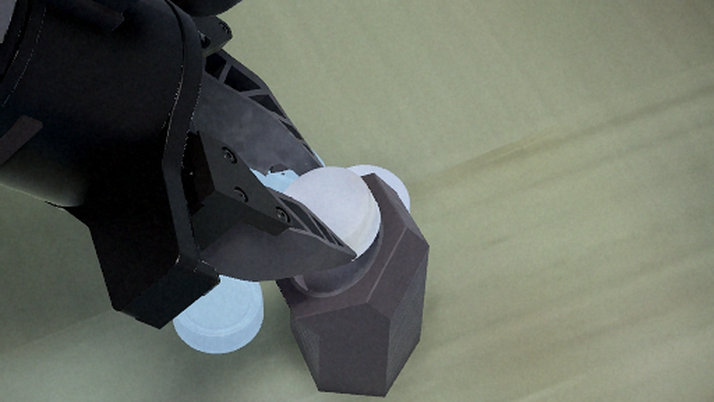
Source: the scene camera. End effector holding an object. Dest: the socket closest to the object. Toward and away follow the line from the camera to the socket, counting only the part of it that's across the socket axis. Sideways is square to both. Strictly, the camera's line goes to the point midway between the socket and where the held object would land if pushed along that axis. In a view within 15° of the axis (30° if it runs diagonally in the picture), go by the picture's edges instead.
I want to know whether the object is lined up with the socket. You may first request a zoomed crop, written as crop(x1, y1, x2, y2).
crop(240, 110, 430, 300)
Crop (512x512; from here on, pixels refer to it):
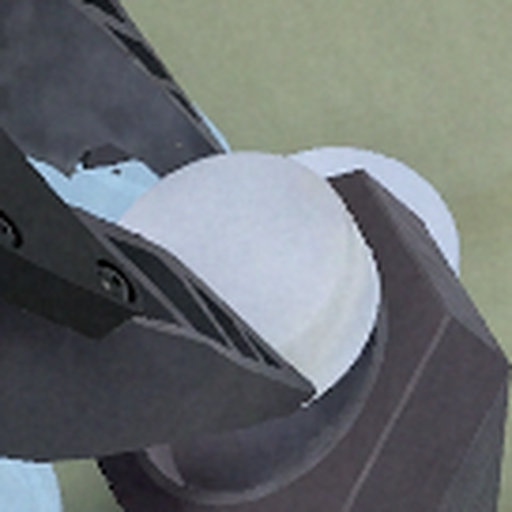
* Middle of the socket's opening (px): [254, 362]
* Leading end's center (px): [252, 314]
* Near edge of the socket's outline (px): [338, 428]
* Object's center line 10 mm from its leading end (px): [226, 269]
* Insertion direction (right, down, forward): [0.53, 0.44, 0.73]
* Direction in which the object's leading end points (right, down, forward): [0.30, 0.55, 0.78]
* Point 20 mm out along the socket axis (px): [163, 291]
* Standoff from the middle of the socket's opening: 5 mm
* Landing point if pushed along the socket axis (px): [274, 332]
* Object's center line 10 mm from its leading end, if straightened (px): [206, 278]
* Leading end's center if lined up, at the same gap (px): [231, 344]
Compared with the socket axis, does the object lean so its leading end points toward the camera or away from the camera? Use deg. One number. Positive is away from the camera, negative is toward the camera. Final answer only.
+7.2
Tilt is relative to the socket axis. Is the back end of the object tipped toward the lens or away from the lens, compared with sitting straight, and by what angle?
Toward the lens, 7.2°
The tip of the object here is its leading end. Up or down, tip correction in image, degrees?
Up 13.2°
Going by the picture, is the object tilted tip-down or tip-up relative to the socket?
tip-down
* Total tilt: 15.0°
